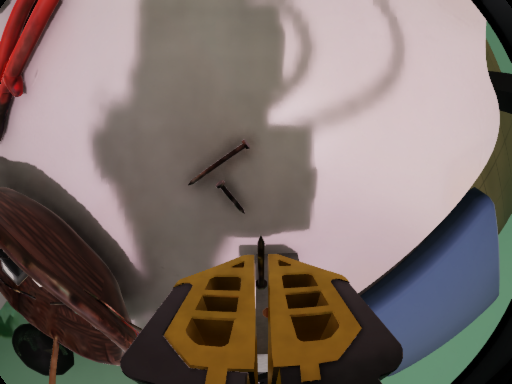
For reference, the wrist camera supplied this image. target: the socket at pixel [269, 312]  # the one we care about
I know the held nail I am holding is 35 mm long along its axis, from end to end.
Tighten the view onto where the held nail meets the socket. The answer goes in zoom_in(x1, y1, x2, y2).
zoom_in(190, 210, 320, 340)
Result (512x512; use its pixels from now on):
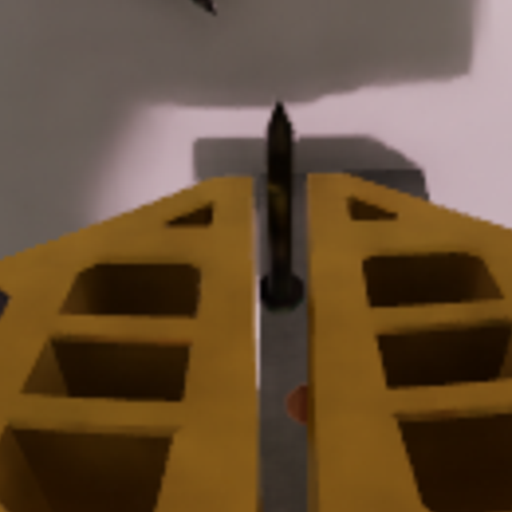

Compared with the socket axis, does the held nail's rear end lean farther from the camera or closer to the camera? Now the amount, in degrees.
Closer, 7 degrees

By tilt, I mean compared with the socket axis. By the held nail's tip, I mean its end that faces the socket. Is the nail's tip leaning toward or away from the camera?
It's leaning away from the camera.

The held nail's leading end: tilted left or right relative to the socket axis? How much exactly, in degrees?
0 degrees

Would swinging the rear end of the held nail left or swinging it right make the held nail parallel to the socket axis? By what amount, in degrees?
0 degrees

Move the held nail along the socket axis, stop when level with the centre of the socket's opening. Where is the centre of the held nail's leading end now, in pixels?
(281, 384)

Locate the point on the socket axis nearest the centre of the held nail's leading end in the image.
(314, 315)

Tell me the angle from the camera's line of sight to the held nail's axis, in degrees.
33 degrees

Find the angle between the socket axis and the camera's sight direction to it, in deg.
32 degrees

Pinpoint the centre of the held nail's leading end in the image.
(280, 294)

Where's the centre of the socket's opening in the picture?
(311, 404)

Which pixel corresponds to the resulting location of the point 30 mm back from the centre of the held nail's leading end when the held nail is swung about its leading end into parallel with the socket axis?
(278, 110)

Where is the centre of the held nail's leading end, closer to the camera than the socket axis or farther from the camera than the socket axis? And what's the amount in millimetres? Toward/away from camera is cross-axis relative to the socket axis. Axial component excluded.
Farther, 3.4 mm

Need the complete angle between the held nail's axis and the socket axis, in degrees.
7 degrees
